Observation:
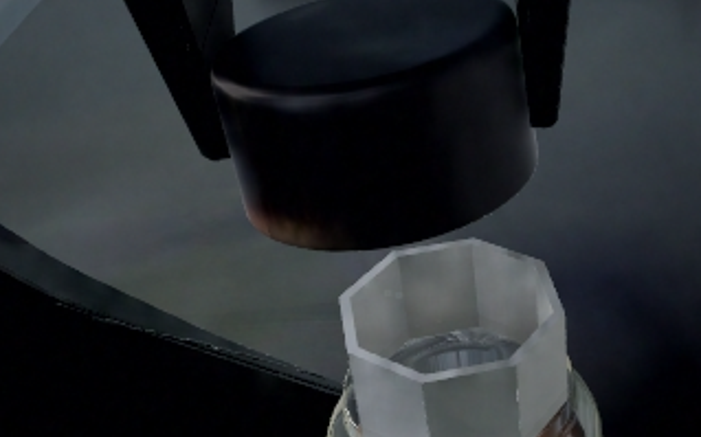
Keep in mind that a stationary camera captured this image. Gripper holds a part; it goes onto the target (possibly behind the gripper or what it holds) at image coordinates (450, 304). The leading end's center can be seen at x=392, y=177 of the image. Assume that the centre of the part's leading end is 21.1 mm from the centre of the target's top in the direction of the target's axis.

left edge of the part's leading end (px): x=246, y=204
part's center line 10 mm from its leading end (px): x=376, y=103
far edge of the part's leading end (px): x=388, y=119
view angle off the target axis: 51 degrees
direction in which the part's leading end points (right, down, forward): [0.14, 0.86, 0.48]
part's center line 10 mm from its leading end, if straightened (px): x=383, y=106
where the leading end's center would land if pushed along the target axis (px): x=411, y=308

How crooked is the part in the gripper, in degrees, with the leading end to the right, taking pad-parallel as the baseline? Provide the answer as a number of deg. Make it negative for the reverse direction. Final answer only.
2

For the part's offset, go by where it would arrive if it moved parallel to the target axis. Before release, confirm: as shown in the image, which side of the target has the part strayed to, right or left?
Left

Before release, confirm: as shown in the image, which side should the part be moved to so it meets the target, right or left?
Right

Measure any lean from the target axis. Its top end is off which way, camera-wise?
Away from the camera.
